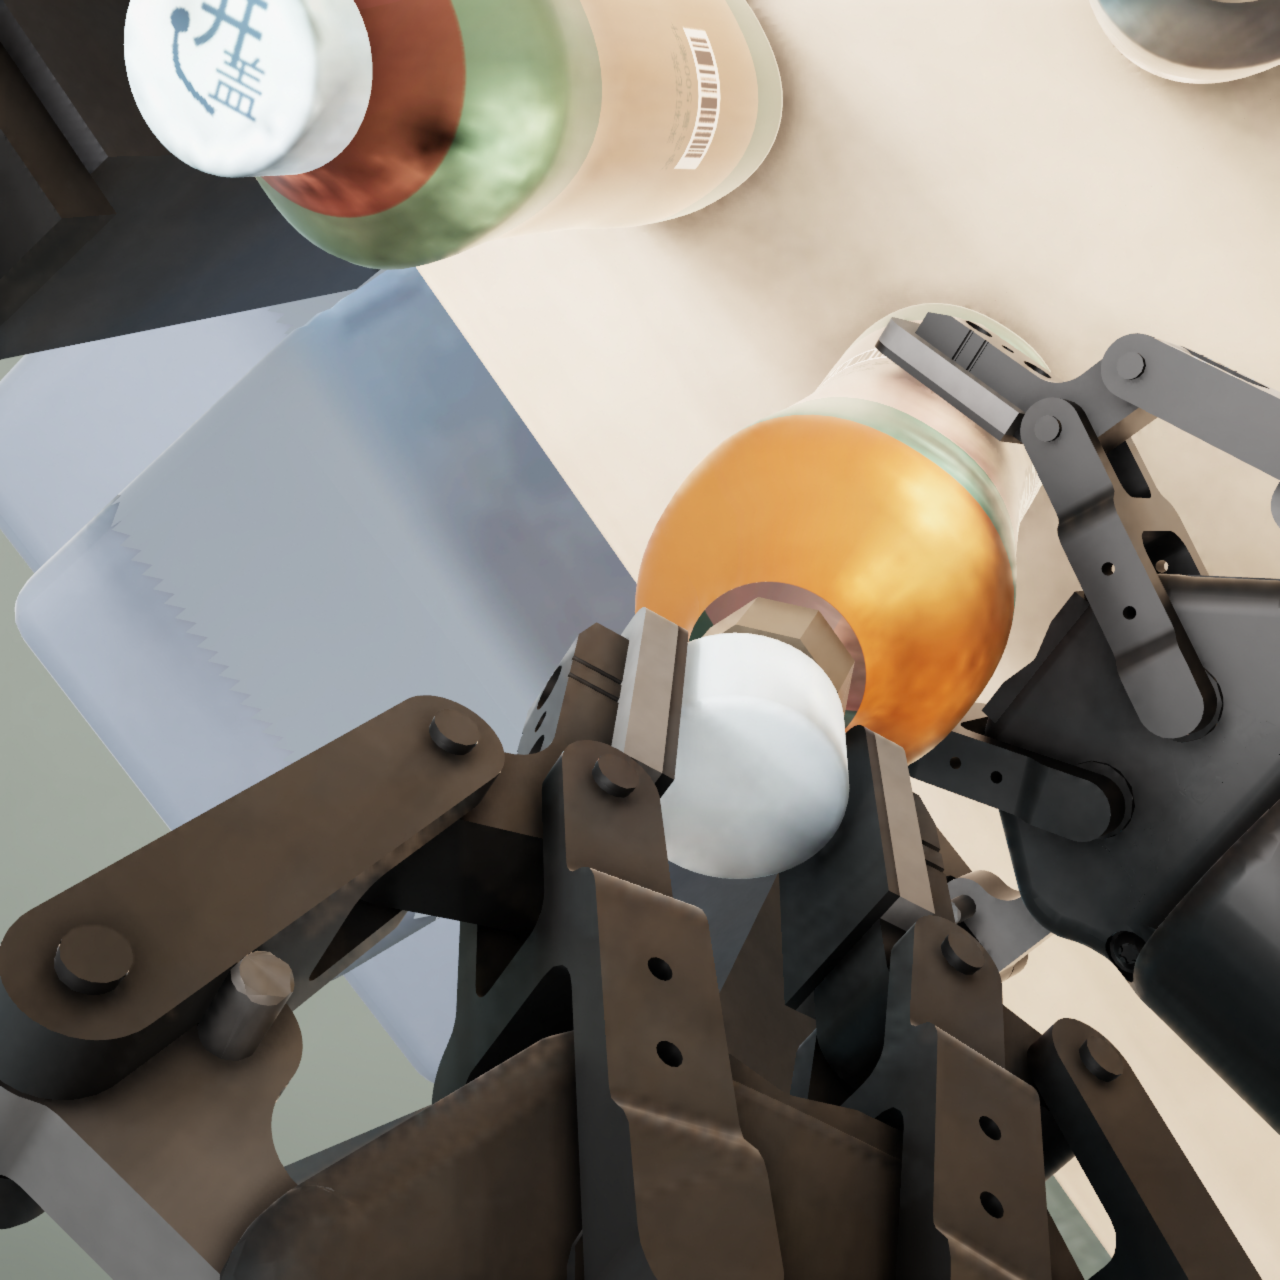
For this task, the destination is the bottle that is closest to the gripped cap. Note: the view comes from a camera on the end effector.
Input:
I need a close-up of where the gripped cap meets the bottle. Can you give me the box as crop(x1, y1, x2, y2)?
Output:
crop(530, 520, 910, 900)
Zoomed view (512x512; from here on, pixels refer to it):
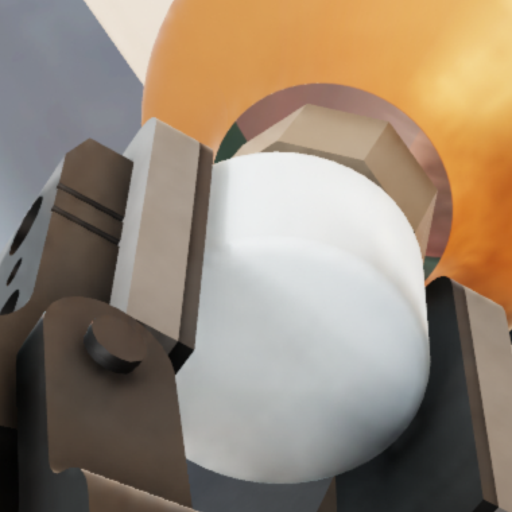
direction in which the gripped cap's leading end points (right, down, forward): [0.08, -0.52, 0.85]
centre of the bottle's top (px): (303, 248)
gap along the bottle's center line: 7 mm
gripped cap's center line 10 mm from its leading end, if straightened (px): (252, 308)
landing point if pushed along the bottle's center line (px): (295, 246)
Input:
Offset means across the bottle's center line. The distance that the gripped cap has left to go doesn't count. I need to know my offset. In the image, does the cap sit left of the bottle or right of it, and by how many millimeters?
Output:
Left of it, 1 mm
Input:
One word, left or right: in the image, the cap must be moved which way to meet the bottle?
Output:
right
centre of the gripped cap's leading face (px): (278, 269)
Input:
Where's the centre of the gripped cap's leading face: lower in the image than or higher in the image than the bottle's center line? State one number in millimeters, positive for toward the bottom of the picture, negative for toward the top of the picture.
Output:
0
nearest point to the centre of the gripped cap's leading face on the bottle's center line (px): (287, 271)
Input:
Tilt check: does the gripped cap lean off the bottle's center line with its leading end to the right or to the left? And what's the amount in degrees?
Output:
left, 14°
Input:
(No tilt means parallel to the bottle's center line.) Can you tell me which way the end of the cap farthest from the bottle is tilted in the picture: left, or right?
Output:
Right
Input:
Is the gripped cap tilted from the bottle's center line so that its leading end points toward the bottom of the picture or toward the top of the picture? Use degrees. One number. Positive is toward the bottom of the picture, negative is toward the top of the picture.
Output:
-11
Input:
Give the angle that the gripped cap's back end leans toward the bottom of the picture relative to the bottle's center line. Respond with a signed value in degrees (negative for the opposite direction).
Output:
11
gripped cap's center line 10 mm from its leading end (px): (276, 327)
